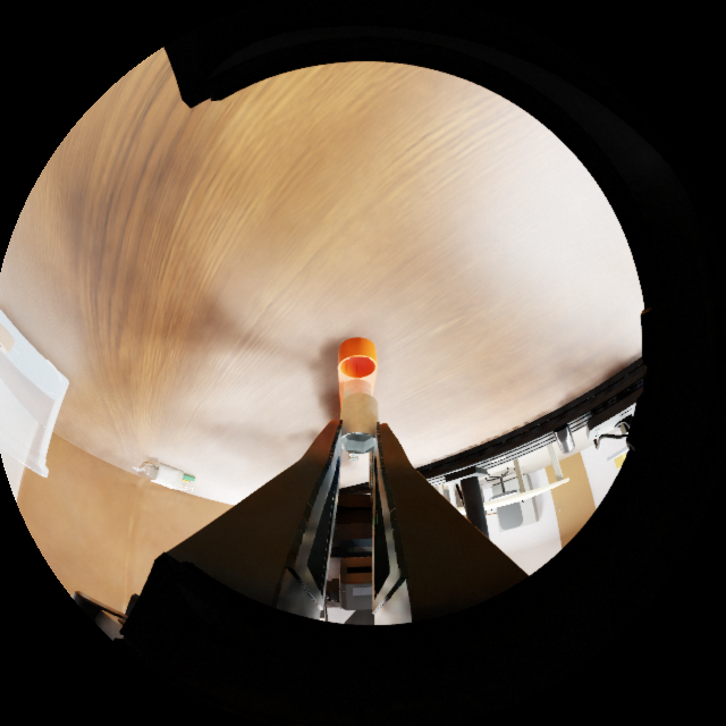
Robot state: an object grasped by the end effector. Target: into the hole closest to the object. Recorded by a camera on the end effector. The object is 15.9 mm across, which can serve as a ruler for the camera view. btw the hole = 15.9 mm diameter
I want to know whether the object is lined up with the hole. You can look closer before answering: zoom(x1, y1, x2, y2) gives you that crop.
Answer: zoom(270, 340, 430, 500)
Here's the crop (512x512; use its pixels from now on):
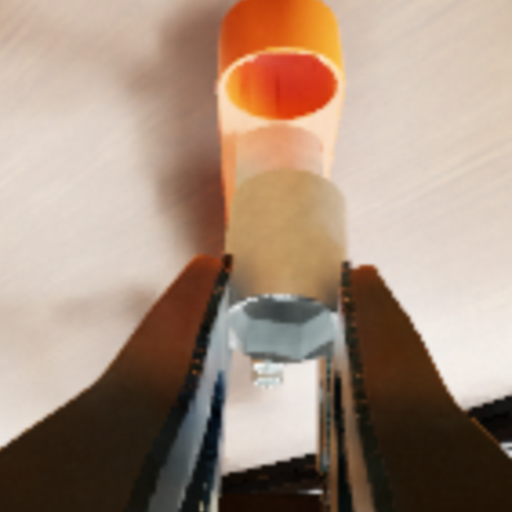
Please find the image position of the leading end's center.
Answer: (288, 207)
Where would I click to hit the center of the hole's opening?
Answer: (281, 87)
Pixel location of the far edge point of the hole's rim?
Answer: (282, 120)
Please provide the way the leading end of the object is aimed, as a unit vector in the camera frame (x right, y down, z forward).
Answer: [0.02, -0.61, 0.79]
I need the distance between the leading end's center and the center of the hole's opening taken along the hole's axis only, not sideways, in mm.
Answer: 17.9
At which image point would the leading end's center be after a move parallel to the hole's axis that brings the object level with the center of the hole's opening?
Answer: (284, 101)
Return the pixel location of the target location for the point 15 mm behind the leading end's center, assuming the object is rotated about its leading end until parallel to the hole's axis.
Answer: (292, 309)
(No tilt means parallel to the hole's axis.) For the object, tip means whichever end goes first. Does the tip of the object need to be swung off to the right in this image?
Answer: No.
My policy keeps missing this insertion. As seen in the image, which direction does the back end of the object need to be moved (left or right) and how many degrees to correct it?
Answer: Right, 3 degrees
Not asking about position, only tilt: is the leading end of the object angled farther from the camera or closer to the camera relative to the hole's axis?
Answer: Farther
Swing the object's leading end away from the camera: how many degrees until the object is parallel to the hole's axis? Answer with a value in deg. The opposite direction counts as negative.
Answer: -14
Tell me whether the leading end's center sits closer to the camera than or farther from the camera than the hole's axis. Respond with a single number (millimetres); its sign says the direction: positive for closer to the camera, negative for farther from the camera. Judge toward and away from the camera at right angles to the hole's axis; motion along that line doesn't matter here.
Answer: -3.4
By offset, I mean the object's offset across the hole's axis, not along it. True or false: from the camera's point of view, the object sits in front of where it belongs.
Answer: False
